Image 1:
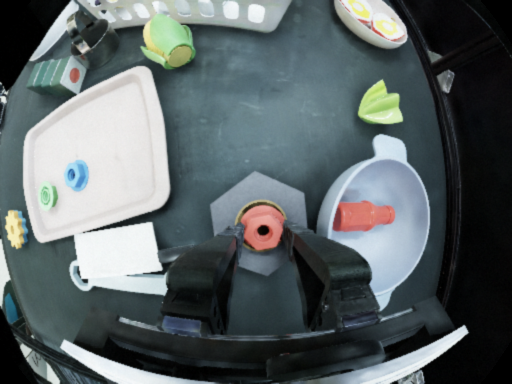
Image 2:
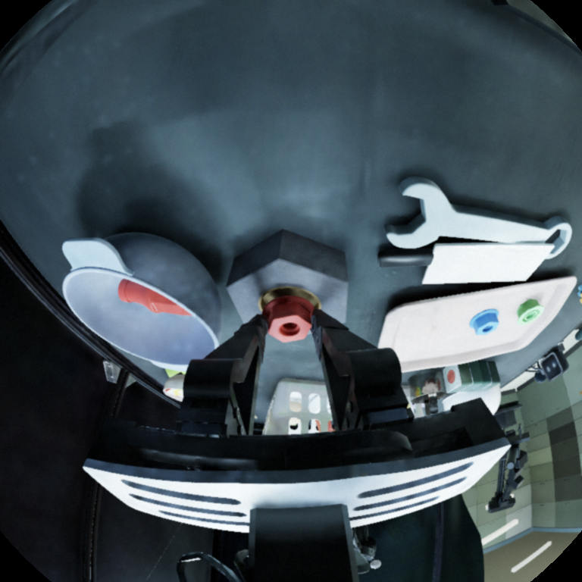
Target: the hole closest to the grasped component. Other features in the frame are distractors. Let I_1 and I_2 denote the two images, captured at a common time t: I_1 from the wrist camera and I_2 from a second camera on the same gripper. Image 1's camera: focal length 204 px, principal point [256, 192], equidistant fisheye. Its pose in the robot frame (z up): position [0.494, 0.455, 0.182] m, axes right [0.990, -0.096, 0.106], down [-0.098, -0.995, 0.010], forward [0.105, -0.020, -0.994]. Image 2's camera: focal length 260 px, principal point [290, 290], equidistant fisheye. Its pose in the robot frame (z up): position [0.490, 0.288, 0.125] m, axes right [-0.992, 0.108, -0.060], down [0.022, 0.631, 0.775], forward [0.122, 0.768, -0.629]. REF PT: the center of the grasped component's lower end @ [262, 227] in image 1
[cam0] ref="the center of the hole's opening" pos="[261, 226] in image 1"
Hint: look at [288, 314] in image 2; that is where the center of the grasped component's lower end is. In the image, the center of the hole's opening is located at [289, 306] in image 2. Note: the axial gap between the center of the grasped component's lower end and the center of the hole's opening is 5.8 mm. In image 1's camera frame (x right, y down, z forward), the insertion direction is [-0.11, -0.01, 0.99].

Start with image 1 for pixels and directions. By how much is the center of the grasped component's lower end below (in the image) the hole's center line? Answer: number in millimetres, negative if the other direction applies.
-0.2
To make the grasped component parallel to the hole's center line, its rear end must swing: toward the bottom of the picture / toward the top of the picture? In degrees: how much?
Up, 9°
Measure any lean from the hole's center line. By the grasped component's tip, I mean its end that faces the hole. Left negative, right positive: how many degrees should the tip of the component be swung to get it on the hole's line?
-6°
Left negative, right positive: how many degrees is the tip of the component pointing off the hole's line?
6°
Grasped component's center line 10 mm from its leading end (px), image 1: [263, 232]
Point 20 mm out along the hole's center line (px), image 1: [265, 231]
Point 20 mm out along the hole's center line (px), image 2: [287, 333]
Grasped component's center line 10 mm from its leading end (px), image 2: [289, 326]
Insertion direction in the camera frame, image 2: [0.06, -0.78, 0.63]
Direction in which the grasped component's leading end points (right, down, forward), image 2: [-0.05, -0.67, 0.74]
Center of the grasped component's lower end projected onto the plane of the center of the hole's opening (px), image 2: [289, 307]
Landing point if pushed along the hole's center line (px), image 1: [261, 226]
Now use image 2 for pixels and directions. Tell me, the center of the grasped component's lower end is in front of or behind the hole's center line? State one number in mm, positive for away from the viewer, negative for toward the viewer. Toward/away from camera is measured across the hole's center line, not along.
0.2
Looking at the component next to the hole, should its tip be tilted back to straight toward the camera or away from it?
Its tip should be tilted back toward the camera.
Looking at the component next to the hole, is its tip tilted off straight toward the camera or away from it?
Its tip is tilted off away from the camera.
